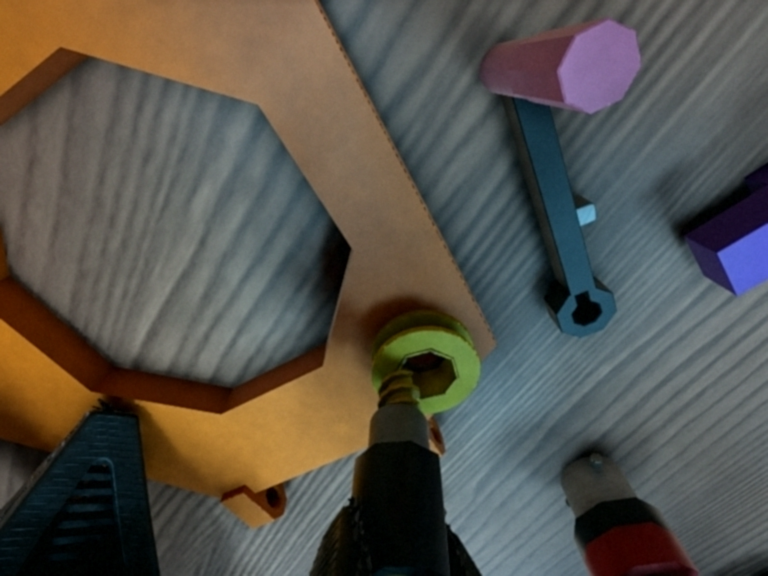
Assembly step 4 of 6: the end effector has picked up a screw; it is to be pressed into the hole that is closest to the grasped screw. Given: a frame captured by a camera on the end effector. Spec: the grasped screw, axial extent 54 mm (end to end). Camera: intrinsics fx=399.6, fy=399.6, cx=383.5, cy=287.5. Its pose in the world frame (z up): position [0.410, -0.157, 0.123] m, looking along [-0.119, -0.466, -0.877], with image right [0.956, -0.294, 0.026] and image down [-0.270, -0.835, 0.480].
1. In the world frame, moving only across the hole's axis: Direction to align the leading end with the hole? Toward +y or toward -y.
-y
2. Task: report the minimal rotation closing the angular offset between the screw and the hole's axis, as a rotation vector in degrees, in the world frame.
[-5, 5, 0]
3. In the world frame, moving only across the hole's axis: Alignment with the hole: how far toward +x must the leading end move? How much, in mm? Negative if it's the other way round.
8.1
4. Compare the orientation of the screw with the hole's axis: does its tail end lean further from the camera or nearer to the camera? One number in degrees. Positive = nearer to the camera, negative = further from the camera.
-5
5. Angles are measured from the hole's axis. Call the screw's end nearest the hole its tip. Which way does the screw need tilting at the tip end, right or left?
Left
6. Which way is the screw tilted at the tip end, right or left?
Right
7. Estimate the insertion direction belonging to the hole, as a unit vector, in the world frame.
[0.00, 0.00, -1.00]
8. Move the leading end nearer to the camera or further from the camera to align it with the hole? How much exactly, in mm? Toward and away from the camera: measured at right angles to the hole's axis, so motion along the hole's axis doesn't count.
further, 1.4 mm
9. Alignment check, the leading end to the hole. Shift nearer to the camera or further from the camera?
further
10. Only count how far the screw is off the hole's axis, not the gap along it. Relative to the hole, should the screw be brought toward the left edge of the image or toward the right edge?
It should be brought toward the right edge.
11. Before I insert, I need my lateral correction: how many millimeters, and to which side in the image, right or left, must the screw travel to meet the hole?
8.4 mm, right
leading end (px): x=399, y=380
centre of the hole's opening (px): x=426, y=376
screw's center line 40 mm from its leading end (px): x=398, y=516
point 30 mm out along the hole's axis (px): x=440, y=458
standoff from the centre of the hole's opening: 2.2 mm
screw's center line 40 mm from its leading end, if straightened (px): x=409, y=506
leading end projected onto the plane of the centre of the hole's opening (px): x=398, y=375
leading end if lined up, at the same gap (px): x=426, y=380
